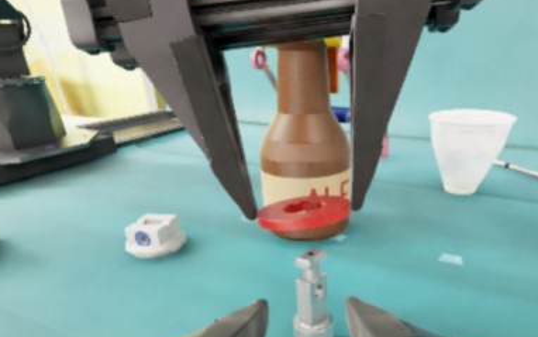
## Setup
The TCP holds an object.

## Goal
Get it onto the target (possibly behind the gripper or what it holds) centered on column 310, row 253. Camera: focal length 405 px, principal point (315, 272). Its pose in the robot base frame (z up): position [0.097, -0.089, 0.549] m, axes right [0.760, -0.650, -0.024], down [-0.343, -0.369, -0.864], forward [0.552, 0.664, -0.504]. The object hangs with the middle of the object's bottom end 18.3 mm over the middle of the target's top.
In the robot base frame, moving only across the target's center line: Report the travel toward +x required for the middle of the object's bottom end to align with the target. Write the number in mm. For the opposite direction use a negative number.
+0.4
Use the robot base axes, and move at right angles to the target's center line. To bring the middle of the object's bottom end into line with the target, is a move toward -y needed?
Yes
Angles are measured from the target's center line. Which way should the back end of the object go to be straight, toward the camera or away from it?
Toward the camera, by 7°.
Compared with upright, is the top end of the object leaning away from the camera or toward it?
away
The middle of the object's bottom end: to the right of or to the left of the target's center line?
Left
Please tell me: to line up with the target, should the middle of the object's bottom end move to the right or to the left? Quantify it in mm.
Right, 2.3 mm
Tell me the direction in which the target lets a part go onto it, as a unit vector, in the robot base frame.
[0.00, 0.00, -1.00]
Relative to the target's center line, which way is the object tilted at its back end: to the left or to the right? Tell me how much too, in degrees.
Left, 5°
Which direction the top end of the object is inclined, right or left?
It is inclined to the left.
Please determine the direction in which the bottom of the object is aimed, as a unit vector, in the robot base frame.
[-0.01, -0.16, -0.99]
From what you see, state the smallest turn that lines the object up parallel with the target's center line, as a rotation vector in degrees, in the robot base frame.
[9, 0, 0]
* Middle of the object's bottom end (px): (304, 216)
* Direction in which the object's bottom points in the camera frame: [0.12, 0.91, 0.39]
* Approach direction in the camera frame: [0.02, 0.86, 0.50]
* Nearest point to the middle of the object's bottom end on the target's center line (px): (309, 218)
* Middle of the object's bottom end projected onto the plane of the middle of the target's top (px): (305, 251)
